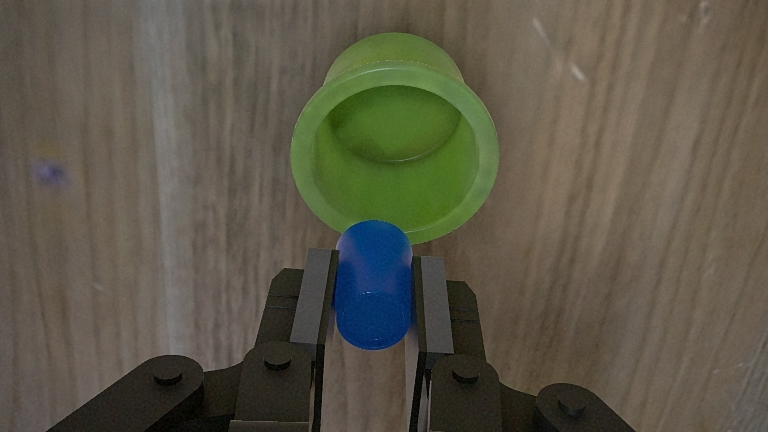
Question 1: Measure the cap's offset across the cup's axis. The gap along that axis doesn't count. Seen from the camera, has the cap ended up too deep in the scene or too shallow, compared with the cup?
Too deep

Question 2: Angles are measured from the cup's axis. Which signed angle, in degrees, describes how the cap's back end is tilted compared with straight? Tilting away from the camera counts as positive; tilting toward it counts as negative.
-5°

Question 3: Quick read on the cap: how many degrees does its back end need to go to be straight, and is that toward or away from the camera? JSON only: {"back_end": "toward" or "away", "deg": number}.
{"back_end": "away", "deg": 5}

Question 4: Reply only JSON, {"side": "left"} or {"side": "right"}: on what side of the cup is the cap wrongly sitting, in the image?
{"side": "left"}

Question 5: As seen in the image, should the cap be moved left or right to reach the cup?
Right

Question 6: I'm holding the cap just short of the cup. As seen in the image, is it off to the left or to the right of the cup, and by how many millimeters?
To the left, 4.9 mm
